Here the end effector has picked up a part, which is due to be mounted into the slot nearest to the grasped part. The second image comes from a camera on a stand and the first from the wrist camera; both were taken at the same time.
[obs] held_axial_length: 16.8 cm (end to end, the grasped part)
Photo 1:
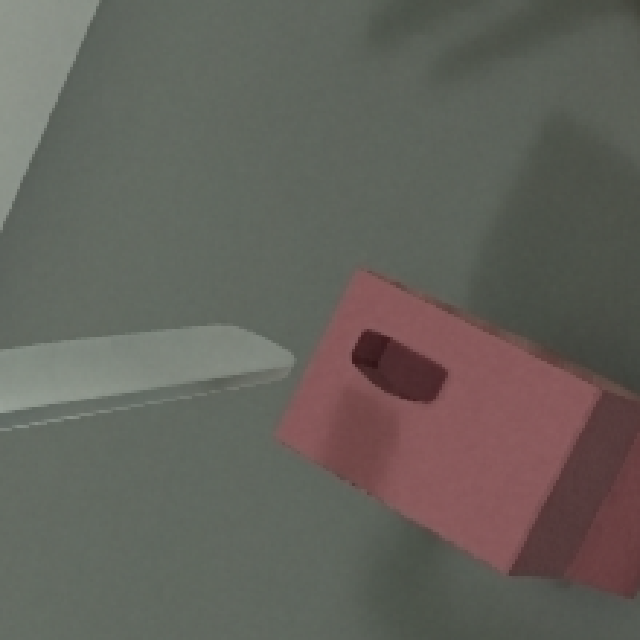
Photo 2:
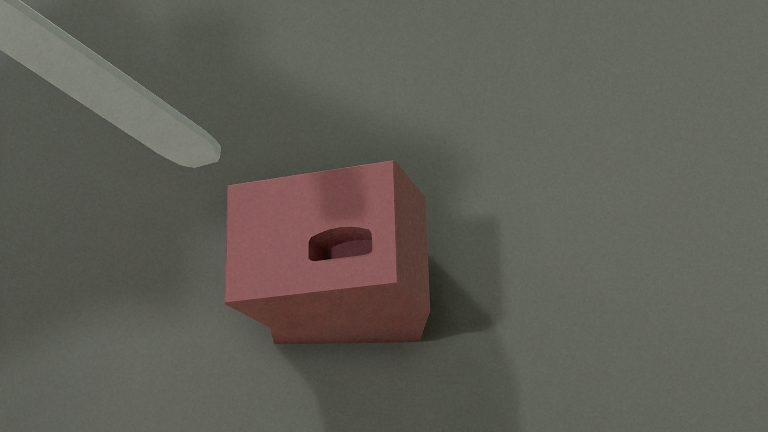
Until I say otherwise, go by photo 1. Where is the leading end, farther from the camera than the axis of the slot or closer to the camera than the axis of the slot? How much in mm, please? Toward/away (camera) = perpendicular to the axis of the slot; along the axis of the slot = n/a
closer, 7 mm
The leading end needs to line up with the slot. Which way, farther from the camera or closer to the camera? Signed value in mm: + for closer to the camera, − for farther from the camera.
-7
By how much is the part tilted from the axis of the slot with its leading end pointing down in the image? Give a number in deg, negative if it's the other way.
-8
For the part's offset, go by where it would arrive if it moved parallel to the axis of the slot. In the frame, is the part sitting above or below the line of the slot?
Below
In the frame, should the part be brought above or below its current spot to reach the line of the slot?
Above
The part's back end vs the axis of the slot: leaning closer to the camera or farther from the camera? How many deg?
closer, 10°
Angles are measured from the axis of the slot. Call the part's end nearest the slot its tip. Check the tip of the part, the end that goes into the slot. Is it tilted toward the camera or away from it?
Away from it
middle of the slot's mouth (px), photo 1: (396, 369)
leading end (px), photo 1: (265, 348)
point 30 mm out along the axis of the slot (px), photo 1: (311, 344)
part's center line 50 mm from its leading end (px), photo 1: (88, 374)
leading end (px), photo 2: (206, 159)
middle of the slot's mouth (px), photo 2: (339, 242)
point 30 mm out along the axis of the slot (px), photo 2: (290, 201)
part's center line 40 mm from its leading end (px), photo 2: (51, 54)
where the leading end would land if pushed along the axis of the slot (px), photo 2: (312, 242)
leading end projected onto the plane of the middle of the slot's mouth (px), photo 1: (430, 394)
